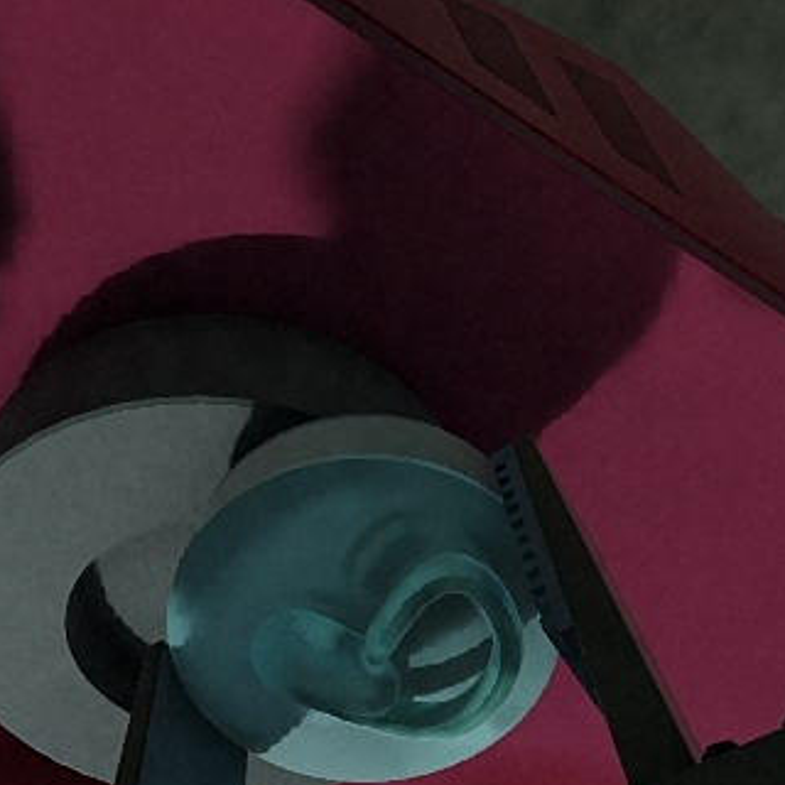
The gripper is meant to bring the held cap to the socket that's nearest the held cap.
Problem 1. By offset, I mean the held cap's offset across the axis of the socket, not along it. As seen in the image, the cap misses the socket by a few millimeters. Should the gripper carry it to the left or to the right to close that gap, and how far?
To the left, 29.1 mm
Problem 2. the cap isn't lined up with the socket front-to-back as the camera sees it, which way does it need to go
back, away from the camera
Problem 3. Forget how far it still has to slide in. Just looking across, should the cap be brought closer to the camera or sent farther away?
farther away
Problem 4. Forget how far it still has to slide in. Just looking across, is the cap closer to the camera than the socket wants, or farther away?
closer
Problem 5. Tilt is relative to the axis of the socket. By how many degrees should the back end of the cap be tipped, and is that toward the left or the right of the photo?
4°, toward the right.
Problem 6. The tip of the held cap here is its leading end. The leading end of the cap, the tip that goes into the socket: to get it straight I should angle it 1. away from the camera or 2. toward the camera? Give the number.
2
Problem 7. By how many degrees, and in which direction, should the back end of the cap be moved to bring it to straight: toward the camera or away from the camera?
8°, away from the camera
